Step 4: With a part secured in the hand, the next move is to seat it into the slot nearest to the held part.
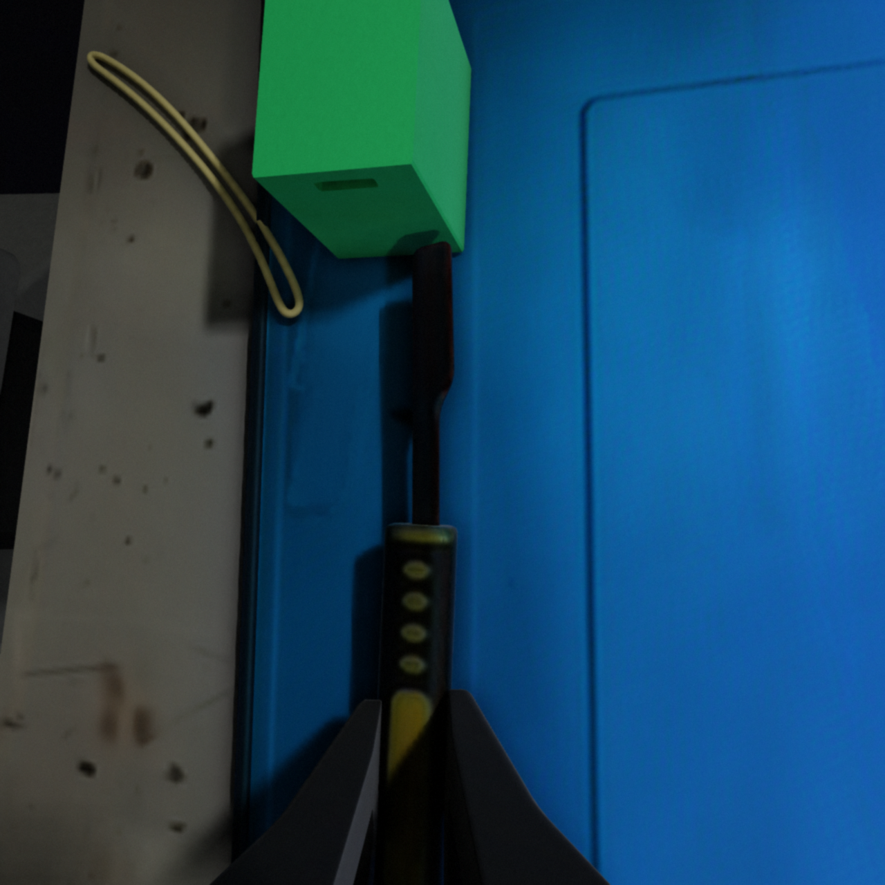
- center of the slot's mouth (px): [346, 184]
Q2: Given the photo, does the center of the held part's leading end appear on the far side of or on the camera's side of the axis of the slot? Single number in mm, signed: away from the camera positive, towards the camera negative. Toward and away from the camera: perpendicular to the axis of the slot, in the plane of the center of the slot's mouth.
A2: +10.0
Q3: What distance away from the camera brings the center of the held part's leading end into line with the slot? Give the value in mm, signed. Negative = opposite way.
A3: -10.0
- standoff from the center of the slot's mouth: 3.5 mm
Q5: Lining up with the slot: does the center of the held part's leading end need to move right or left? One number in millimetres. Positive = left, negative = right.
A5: +13.5
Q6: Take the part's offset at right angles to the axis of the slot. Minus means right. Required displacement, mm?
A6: 13.5 mm
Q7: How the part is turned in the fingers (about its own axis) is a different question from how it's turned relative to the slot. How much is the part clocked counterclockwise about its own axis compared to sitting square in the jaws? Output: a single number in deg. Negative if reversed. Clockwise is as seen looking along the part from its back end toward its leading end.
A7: +18
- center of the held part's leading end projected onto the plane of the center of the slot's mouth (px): [434, 221]
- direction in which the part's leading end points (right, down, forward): [0.04, -1.00, 0.06]
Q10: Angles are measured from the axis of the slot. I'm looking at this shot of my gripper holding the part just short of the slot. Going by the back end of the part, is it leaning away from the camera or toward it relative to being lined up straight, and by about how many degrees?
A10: Away from the camera, 3°
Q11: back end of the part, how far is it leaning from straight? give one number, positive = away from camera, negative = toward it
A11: +3°
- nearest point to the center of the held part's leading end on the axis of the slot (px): [344, 208]
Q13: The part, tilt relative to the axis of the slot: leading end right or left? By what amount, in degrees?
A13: left, 1 degree
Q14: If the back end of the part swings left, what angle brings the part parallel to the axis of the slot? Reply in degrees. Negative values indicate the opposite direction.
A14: +1
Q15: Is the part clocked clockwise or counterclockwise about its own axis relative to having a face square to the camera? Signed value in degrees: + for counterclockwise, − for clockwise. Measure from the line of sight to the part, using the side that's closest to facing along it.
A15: +19
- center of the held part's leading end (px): [433, 242]
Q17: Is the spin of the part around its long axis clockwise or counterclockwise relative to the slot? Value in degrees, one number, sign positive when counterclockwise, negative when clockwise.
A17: +3
